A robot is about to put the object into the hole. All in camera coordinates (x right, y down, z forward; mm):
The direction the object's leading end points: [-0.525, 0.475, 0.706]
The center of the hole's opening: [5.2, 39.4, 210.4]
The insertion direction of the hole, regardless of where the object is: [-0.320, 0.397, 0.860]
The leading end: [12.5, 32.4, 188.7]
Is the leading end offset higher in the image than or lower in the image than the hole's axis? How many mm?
lower, 3 mm
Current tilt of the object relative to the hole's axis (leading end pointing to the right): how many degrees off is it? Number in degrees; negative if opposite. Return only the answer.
-13
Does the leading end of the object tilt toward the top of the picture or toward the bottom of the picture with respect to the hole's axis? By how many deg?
down, 8 degrees
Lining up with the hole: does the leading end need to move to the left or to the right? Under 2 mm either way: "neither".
neither
